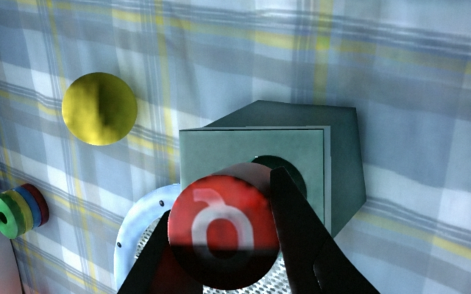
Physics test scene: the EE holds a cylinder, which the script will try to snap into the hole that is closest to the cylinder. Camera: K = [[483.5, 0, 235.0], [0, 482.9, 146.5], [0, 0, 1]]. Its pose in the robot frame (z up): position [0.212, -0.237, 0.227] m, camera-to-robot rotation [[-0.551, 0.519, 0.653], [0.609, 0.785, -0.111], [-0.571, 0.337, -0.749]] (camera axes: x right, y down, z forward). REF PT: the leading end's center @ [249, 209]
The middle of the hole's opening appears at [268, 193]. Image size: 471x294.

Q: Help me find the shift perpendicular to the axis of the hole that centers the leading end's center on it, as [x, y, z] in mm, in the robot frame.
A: [7.0, -0.1, 3.3]

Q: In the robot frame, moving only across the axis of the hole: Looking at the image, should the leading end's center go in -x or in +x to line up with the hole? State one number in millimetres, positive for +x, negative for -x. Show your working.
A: Move right ≈ -6.0 mm, along [-0.70, 0.63, -0.34]
Move down in the image ≈ 4.8 mm, along [0.57, 0.77, 0.27]
x: -6.0 × -0.7 + 4.8 × 0.57 = 6.9 mm
Final answer: 6.9

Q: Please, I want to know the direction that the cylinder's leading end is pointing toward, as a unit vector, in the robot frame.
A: [0.44, -0.01, -0.90]

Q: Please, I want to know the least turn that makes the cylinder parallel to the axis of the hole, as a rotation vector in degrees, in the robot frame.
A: [0, 0, 0]

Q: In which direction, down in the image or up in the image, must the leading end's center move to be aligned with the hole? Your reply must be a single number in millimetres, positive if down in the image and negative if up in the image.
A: 4.8
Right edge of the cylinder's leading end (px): [297, 212]
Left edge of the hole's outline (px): [231, 191]
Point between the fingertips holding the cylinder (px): [227, 201]
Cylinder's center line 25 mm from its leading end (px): [225, 230]
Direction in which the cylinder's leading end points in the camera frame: [0.27, -0.08, 0.96]
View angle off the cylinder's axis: 18°
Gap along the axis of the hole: 55.4 mm
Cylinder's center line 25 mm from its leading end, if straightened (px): [225, 229]
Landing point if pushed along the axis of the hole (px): [282, 182]
